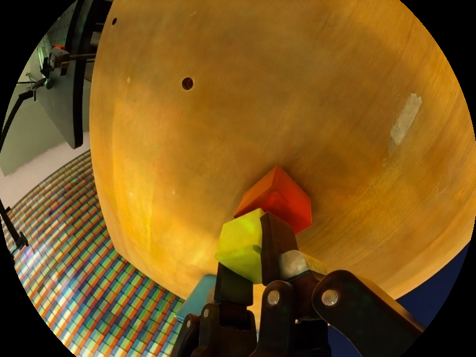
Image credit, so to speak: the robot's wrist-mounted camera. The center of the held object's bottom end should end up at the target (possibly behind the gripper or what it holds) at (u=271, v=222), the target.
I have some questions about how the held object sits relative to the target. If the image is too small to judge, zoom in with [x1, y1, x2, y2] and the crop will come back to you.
[170, 130, 350, 310]
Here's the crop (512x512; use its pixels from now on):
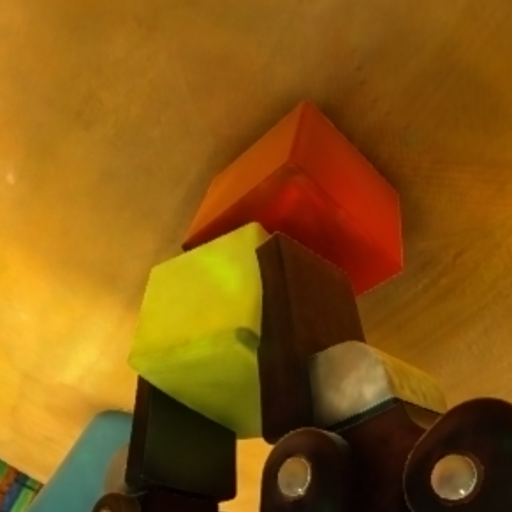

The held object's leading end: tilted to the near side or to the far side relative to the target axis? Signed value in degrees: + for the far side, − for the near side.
-0.8

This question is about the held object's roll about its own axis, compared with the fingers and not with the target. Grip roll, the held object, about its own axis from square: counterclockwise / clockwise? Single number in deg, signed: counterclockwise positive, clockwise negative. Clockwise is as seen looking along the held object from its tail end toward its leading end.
-8.5

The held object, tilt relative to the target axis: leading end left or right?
Left

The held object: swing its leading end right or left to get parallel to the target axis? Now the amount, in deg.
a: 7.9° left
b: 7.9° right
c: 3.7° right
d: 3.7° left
c

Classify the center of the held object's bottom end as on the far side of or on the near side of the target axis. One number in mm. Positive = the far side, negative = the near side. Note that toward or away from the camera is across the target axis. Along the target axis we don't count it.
7

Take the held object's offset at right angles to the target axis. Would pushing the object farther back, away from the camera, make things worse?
Yes

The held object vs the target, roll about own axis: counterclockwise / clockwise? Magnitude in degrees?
8.7° clockwise

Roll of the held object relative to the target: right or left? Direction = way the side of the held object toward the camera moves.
Right

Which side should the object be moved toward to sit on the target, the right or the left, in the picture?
right
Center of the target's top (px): x=289, y=262
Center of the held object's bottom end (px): x=248, y=290
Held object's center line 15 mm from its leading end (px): x=237, y=344
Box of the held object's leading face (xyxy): [151, 212, 345, 347]
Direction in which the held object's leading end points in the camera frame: [0.23, -0.49, 0.84]
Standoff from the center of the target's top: 5 mm
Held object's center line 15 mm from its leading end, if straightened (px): x=232, y=343
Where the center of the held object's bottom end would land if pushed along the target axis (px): x=252, y=275
